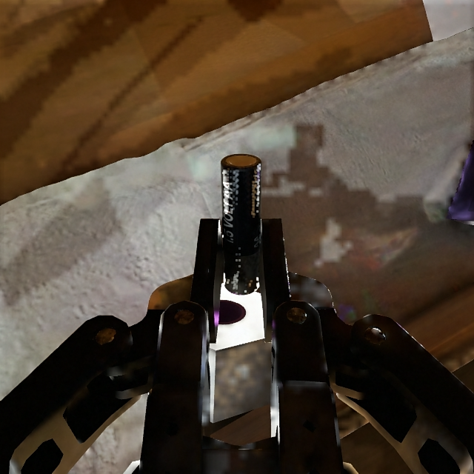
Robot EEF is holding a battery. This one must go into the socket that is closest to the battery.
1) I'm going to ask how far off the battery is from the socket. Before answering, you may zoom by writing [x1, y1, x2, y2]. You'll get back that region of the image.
[140, 90, 380, 330]
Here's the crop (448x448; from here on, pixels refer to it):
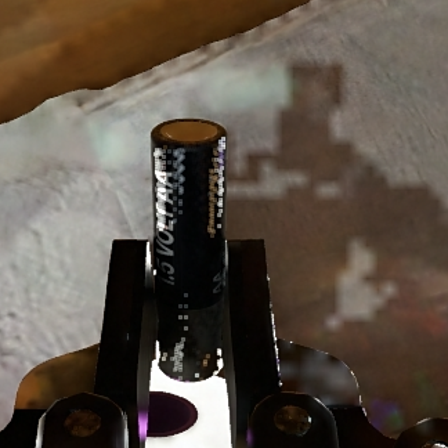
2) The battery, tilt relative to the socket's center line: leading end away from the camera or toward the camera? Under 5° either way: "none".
Away
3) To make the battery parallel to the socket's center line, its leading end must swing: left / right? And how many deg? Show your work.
Leading end at (189, 367)
30 mm back along its center line: (194, 232)
If it were straight, that would be at (198, 221)
The difference has a component of 3.6 px left
At about 5.46 px/mm, that's 3.6 / 5.46 = 0.7 mm
Its tail end leans asin(0.7 / 30) = 1° that way, so its leading end points right
Final answer: Left, 1°
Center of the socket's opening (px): (154, 412)
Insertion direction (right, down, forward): [-0.05, 0.94, 0.33]
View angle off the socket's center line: 61°
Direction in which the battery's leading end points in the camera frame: [-0.02, 0.87, 0.50]
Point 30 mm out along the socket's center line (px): (159, 275)
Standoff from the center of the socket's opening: 11.7 mm
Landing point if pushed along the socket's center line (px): (186, 418)
